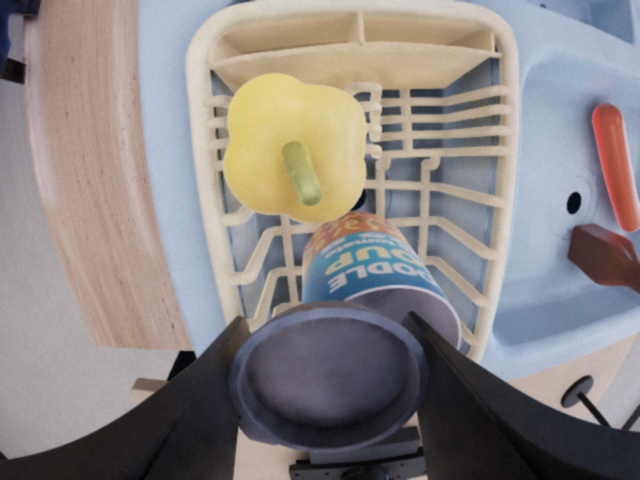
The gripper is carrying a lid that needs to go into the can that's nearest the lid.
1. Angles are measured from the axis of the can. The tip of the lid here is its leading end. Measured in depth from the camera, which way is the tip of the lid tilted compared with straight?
Away from the camera
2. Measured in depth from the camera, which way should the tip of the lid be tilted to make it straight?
Toward the camera
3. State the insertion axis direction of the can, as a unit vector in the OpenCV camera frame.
[-0.04, -0.37, 0.93]
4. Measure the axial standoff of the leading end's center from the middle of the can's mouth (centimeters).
0.62
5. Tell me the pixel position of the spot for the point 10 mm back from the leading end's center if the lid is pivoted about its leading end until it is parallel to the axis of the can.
(330, 393)
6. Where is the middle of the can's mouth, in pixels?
(384, 355)
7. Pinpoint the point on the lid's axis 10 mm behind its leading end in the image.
(329, 391)
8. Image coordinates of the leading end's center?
(328, 372)
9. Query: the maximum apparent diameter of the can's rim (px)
158
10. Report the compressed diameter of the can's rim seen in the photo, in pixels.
112
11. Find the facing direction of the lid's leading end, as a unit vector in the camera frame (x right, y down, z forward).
[-0.02, -0.28, 0.96]
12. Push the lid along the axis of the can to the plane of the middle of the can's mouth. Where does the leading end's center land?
(327, 361)
